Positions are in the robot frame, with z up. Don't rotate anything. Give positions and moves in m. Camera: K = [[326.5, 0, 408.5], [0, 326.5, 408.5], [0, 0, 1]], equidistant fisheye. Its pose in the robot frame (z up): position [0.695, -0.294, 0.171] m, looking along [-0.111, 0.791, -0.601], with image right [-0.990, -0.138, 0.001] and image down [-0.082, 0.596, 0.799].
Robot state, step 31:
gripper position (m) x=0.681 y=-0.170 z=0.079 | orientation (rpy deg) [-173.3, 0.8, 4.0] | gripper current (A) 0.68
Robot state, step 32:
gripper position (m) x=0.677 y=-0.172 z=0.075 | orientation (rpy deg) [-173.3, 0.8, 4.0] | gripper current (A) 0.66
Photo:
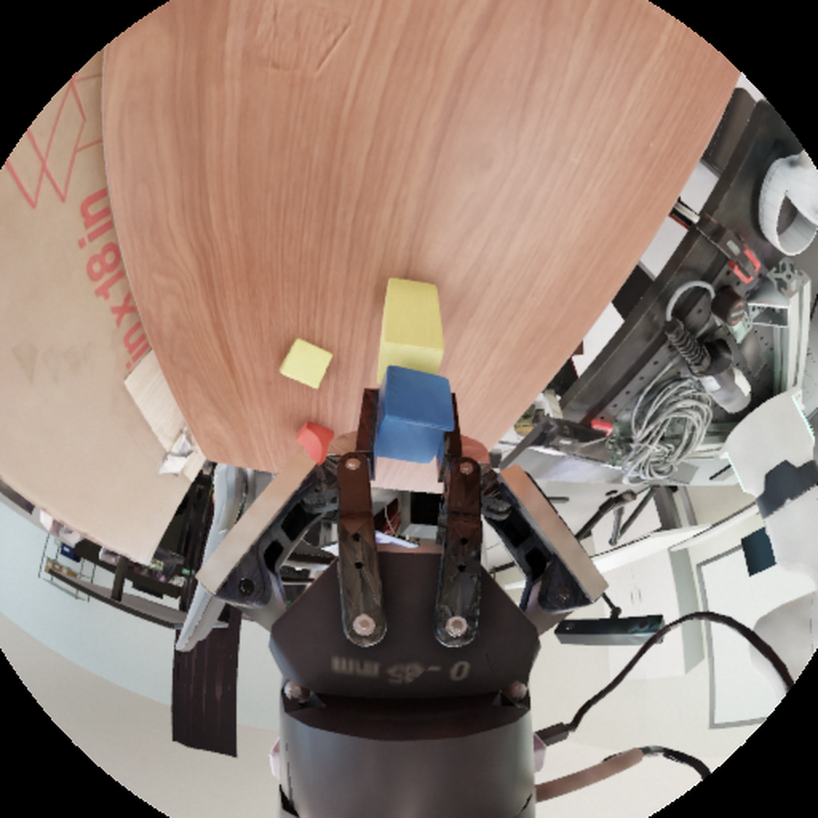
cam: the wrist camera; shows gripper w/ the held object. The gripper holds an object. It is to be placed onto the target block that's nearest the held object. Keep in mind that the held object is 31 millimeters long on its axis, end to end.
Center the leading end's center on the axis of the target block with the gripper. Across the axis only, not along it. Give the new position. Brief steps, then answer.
Now at x=0.677 y=-0.172 z=0.075
Move by x=0.001 y=-0.007 z=0.000
x: 0.677 + 0.001 = 0.678
y: -0.172 - 0.007 = -0.179
z: 0.075 + 0.000 = 0.075
Answer: x=0.678 y=-0.179 z=0.075
